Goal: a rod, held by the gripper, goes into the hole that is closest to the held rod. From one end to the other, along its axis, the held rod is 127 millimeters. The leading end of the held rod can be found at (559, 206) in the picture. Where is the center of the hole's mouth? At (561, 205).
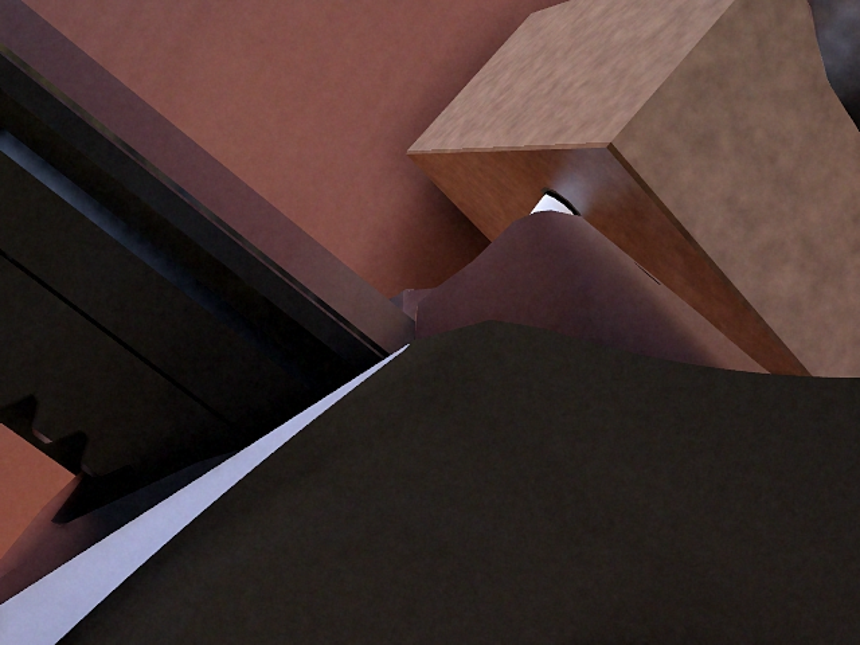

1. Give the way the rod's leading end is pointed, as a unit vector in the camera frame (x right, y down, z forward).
[0.61, -0.79, 0.02]

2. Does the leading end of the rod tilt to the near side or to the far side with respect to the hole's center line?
Near side

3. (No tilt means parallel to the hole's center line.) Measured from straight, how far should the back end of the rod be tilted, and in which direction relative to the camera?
5.3°, toward the camera

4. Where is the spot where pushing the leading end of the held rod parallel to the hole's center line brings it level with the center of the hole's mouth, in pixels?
(564, 201)

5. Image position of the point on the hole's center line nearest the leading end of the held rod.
(557, 211)

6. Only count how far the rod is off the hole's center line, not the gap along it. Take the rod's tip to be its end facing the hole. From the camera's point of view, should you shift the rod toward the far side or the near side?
The far side

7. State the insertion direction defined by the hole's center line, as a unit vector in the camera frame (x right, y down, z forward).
[0.65, -0.75, 0.11]

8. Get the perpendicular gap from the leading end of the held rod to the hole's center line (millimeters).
2.4
